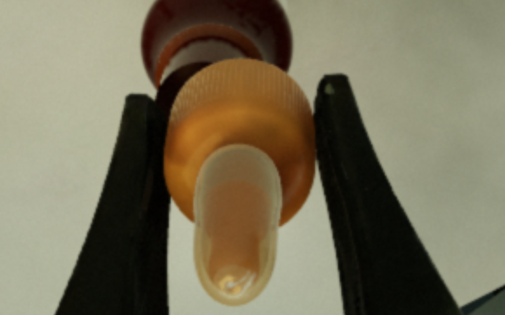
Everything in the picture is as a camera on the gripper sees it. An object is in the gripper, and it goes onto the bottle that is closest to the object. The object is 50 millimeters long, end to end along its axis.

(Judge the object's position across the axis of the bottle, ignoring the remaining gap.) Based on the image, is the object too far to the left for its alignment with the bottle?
No
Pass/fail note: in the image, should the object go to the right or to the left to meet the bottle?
To the left
